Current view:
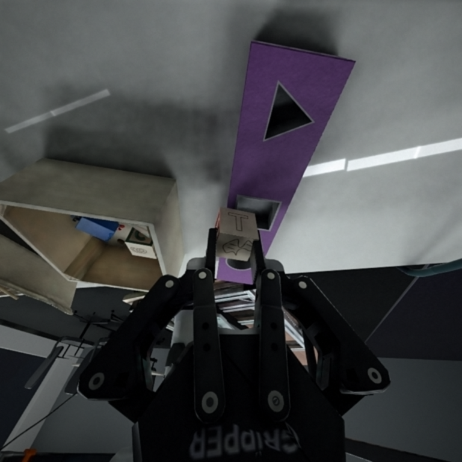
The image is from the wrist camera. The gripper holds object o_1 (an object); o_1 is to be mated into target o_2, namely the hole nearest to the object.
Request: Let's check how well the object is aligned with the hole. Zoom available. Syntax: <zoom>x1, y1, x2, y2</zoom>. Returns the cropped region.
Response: <zoom>180, 140, 330, 290</zoom>
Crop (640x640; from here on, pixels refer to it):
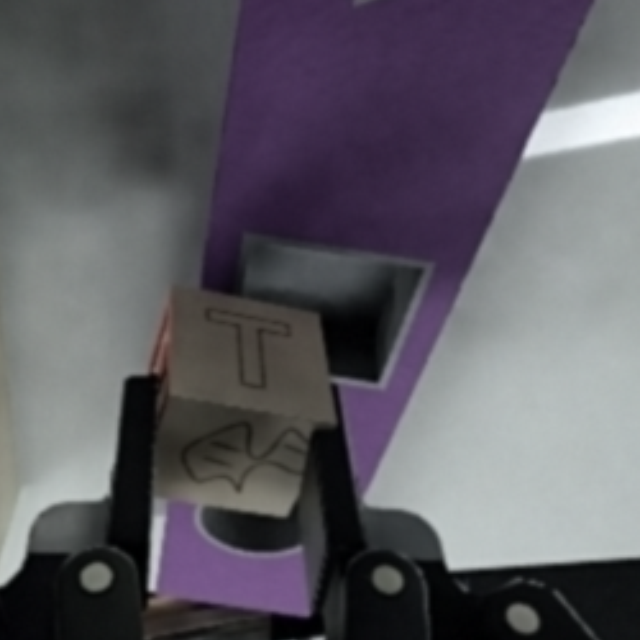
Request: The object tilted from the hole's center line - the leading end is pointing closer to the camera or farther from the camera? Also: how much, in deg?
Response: 0°
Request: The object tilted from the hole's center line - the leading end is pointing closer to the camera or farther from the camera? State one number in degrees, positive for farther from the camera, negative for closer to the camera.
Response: 0
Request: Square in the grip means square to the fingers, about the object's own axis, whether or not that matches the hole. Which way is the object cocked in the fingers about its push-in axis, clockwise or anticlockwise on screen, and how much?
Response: clockwise, 12°
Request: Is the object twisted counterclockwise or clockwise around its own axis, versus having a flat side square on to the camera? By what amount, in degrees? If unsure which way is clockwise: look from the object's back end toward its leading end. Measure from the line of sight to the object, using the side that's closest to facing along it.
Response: Clockwise, 17°
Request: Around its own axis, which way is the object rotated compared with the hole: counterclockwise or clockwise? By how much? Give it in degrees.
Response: Clockwise, 8°
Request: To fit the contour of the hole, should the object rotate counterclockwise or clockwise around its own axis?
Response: Counterclockwise
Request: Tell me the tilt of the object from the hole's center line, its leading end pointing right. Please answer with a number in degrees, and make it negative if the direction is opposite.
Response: -6
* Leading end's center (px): (227, 350)
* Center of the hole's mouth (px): (320, 317)
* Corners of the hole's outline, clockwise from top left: (251, 240), (426, 268), (378, 383), (228, 360)
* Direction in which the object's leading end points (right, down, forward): [-0.01, -0.72, 0.69]
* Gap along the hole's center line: 10.9 mm
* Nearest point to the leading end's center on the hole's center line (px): (320, 353)
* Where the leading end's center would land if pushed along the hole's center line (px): (231, 315)
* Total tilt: 6°
